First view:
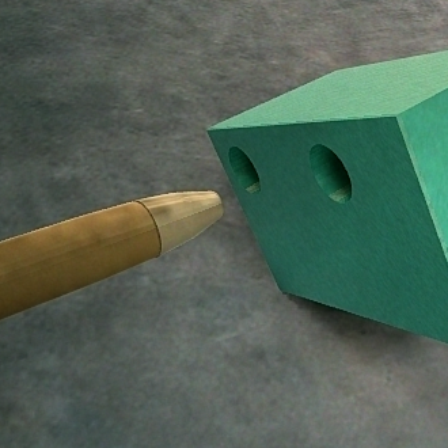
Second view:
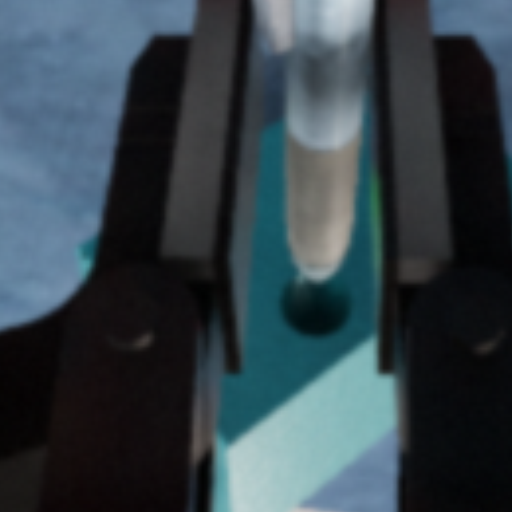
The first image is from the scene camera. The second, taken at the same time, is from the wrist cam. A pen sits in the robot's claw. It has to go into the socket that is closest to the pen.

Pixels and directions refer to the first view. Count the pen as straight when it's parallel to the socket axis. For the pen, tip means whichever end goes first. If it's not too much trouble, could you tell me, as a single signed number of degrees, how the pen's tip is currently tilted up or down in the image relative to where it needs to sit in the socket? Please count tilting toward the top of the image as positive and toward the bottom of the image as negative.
-7.3°
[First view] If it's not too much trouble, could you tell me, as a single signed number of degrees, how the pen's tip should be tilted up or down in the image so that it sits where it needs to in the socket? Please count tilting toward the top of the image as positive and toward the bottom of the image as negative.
+7.3°
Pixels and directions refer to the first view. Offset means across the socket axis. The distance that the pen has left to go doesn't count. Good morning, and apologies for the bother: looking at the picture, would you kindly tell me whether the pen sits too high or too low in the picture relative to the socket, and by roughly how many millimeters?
Too high, by 5 mm
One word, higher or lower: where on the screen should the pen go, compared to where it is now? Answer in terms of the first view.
lower
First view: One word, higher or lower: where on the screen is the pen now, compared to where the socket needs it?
higher
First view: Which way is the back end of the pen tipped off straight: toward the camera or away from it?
The back end is tipped toward the camera.
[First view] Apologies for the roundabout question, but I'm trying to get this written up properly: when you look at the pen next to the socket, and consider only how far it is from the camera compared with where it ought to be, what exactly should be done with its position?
Move it farther from the camera
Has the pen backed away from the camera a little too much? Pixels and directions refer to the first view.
No
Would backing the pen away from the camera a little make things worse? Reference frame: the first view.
No
